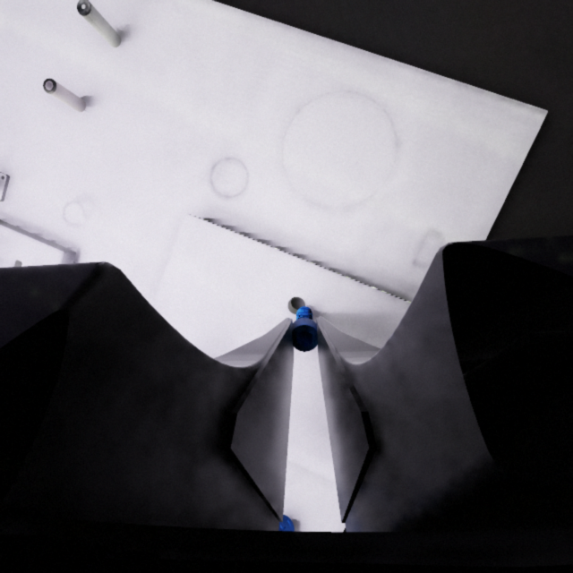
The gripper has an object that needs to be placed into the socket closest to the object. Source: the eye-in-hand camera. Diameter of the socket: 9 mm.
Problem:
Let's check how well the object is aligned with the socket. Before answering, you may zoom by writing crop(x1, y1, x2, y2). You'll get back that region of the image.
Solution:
crop(250, 260, 350, 360)
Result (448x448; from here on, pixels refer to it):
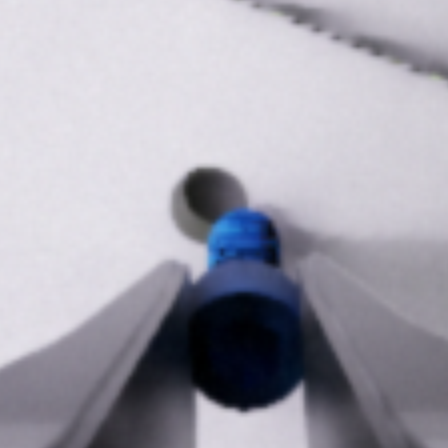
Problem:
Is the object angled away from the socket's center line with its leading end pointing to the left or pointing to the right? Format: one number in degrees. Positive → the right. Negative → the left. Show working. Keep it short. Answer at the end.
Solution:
Leading end at (244, 239)
20 mm back along its center line: (243, 314)
If it were straight, that would be at (232, 276)
The difference has a component of 11.3 px to the right
At about 9.91 px/mm, that's 11.3 / 9.91 = 1.1 mm
Its tail end leans asin(1.1 / 20) = 3° that way, so its leading end points to the left
Answer: -3
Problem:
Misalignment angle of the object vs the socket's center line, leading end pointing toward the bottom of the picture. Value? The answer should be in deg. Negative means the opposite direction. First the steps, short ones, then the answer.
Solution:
Leading end at (244, 239)
20 mm back along its center line: (243, 314)
If it were straight, that would be at (232, 276)
The difference has a component of 39.0 px toward the bottom of the picture
At about 9.75 px/mm, that's 39.0 / 9.75 = 4.0 mm
Its tail end leans asin(4.0 / 20) = 12° that way, so its leading end points toward the top of the picture
Answer: -12
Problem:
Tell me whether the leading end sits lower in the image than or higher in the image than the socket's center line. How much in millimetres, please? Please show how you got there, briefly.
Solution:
Leading end at (244, 239), socket at (209, 205)
Gap along the axis ≈ 1.9 mm
Pushed straight in, it lands at (245, 236)
Its miss has a component of 30.2 px toward the bottom of the picture
Scale that way ≈ 8.39 px/mm
Offset = 30.2 / 8.39 = 3.6 mm
Answer: lower, 3.6 mm
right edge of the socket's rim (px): (248, 206)
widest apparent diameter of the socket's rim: 77 px
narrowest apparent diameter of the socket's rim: 74 px
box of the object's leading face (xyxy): [209, 206, 279, 272]
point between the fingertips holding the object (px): (239, 290)
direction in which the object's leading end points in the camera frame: [0.06, -0.29, 0.96]
